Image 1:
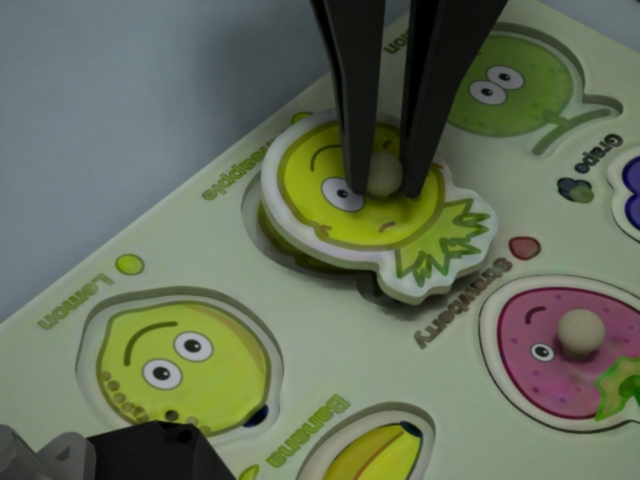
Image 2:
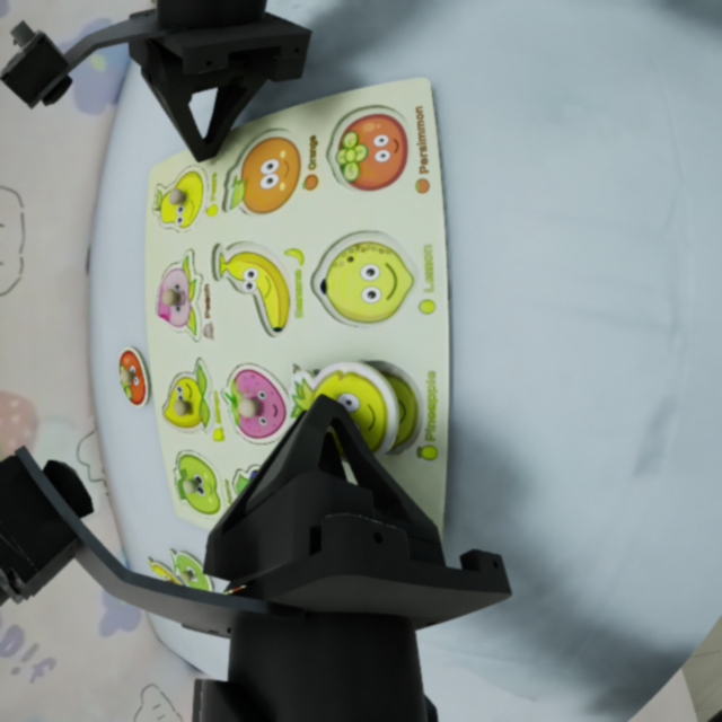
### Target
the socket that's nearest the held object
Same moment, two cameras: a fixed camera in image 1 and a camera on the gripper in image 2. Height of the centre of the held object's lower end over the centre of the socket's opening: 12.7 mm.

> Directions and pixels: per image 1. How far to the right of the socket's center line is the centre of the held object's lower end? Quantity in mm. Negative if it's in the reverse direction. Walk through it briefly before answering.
Leading end at (377, 204), socket at (357, 220)
Gap along the axis ≈ 12.7 mm
Pushed straight in, it lands at (373, 237)
Its miss has a component of 18.0 px to the right
Scale that way ≈ 3.65 px/mm
Offset = 18.0 / 3.65 = 4.9 mm
So: +4.9
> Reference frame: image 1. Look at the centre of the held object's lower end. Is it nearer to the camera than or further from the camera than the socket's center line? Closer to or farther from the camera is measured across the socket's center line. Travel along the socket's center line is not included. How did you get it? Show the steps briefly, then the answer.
Image 1: leading end at (377, 204), socket at (357, 220)
Image 2: leading end at (340, 412), socket at (362, 410)
Let g be the gap along the axis, d the offset away from image 1's camera, and s the offset to the right in image 1
s ≈ 4.9 mm
In image 1 it looks 4.7 mm out along the axis: 0.69 g + 0.73 d - 0.01 s = 4.7
In image 2 it looks -5.8 mm across the axis (down is positive): 1.0 d - 0.04 s = -5.8
Solving: g = 12.8 mm, d = -5.6 mm
So: nearer
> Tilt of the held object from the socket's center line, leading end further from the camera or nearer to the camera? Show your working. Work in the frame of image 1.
Leading end at (377, 204)
10 mm back along its center line: (383, 182)
If it were straight, that would be at (379, 178)
The difference has a component of 2.9 px nearer to the camera
At about 2.71 px/mm, that's 2.9 / 2.71 = 1.1 mm
Its rear end leans asin(1.1 / 10) = 6° that way, so its leading end points further from the camera
So: further
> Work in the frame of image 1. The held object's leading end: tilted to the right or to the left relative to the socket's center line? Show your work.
Leading end at (377, 204)
10 mm back along its center line: (383, 182)
If it were straight, that would be at (379, 178)
The difference has a component of 3.8 px to the right
At about 3.83 px/mm, that's 3.8 / 3.83 = 1.0 mm
Its rear end leans asin(1.0 / 10) = 6° that way, so its leading end points to the left
So: left
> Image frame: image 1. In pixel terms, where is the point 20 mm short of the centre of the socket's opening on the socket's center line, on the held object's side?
(361, 169)
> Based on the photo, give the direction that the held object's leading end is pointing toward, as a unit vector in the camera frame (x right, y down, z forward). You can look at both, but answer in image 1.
[-0.13, 0.58, 0.80]
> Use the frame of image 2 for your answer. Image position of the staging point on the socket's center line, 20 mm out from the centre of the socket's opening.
(347, 420)
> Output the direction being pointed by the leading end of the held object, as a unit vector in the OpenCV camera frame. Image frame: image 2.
[0.49, -0.10, 0.87]
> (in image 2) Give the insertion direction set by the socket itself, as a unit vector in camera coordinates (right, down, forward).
[0.36, -0.13, 0.93]
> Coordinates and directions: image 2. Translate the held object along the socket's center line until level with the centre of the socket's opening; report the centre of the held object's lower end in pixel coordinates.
(349, 406)
